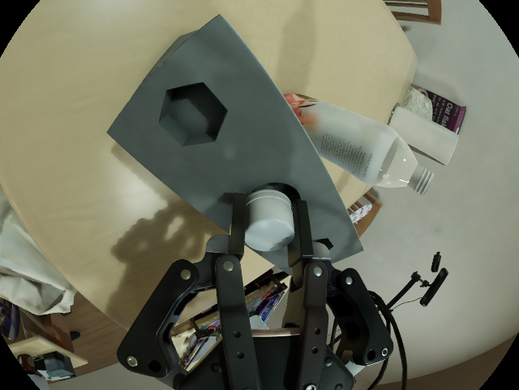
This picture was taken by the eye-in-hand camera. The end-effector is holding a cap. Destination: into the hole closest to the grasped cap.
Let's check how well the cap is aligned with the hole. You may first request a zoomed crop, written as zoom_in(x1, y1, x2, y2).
zoom_in(200, 140, 330, 270)
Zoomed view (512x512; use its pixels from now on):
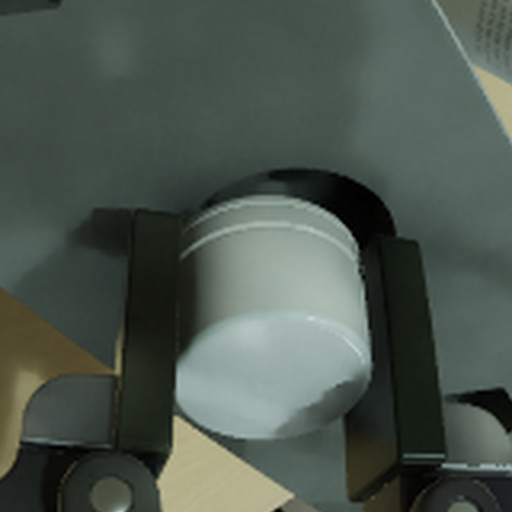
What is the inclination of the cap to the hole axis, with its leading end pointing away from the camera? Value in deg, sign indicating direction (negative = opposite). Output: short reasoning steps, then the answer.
If it were straight, the cap would be seen about 47° from end-on
It's seen about 44° from end-on
Its back end leans 47 - 44 = 3° towards the camera, so its leading end points away from the camera
Answer: +3
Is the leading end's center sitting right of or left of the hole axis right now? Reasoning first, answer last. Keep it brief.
Leading end at (260, 272), hole at (288, 252)
Gap along the axis ≈ 3.4 mm
Pushed straight in, it lands at (259, 258)
Its miss has a component of 29.4 px left
Scale that way ≈ 6.03 px/mm
Offset = 29.4 / 6.03 = 4.9 mm
Answer: left
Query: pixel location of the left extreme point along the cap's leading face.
(161, 284)
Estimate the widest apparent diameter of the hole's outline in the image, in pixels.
219 px
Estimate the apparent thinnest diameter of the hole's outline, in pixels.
151 px
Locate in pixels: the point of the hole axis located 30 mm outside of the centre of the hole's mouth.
(308, 404)
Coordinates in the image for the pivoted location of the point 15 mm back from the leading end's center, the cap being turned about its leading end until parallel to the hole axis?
(267, 345)
